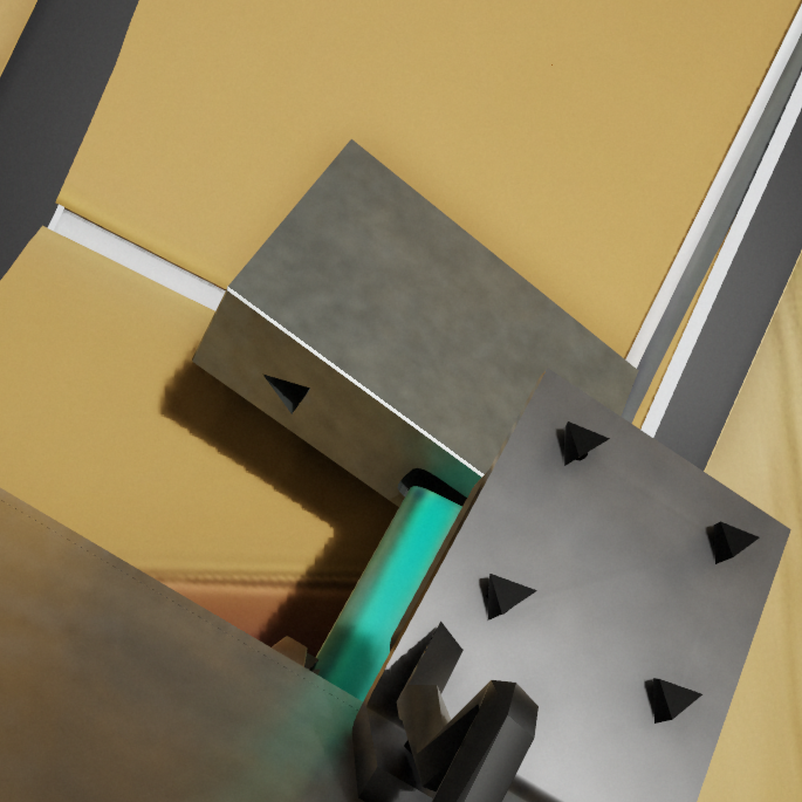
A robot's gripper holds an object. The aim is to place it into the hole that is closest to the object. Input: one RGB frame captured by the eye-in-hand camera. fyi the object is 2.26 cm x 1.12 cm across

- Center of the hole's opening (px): (450, 508)
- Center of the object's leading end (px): (457, 515)
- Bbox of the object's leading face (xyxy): [405, 476, 512, 551]
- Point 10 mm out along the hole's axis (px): (432, 544)
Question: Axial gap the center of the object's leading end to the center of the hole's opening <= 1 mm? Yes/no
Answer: Yes
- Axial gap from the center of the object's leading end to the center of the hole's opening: 0 mm
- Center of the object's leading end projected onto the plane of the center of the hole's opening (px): (457, 514)
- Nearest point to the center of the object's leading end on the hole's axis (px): (450, 509)
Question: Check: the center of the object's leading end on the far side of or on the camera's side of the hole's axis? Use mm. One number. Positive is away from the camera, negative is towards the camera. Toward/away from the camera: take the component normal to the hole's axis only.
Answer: 1
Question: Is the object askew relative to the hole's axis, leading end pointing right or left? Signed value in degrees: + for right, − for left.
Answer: 1
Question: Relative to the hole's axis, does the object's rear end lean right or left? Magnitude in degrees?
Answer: Left, 1°
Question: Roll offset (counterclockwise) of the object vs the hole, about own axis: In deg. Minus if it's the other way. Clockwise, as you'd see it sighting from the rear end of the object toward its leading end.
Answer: 14
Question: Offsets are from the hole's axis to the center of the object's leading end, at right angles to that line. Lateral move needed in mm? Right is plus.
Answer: -2 mm
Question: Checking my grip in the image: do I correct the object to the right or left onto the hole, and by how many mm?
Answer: Left, 2 mm
